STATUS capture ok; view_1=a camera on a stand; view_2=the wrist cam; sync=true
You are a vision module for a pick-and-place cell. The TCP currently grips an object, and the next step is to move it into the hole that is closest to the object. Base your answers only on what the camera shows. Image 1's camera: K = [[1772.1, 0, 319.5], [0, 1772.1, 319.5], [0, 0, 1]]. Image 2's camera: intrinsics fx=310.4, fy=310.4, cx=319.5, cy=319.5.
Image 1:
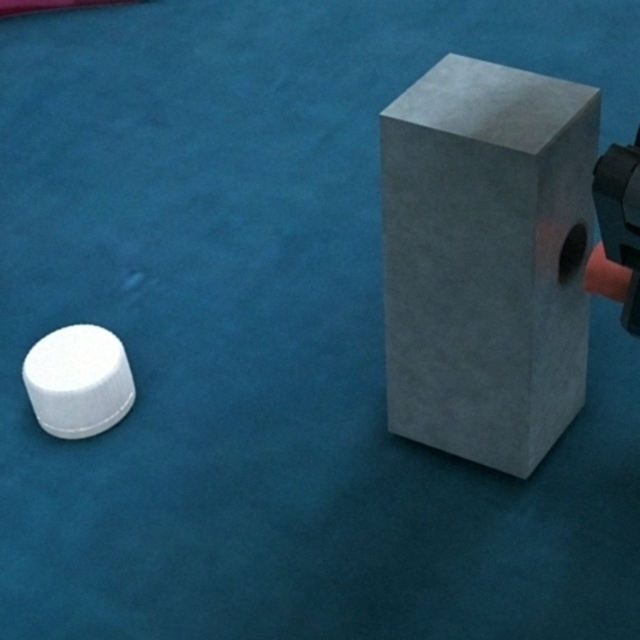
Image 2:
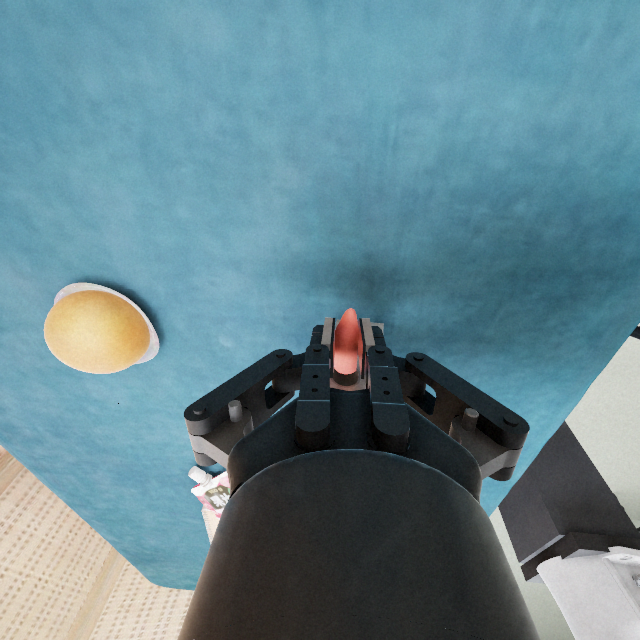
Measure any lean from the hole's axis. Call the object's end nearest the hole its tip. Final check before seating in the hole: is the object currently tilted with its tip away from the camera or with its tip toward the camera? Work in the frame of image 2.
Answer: It is tilted with its tip 3° toward the camera.

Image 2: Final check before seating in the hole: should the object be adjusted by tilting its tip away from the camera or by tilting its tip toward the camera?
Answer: It should be adjusted by tilting its tip 3° away from the camera.

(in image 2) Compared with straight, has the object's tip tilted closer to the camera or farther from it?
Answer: Closer to the camera.

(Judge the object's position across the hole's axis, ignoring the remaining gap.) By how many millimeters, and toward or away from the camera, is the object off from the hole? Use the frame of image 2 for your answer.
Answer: 2 mm away from the camera.

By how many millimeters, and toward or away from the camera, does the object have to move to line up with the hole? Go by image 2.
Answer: 2 mm toward the camera.
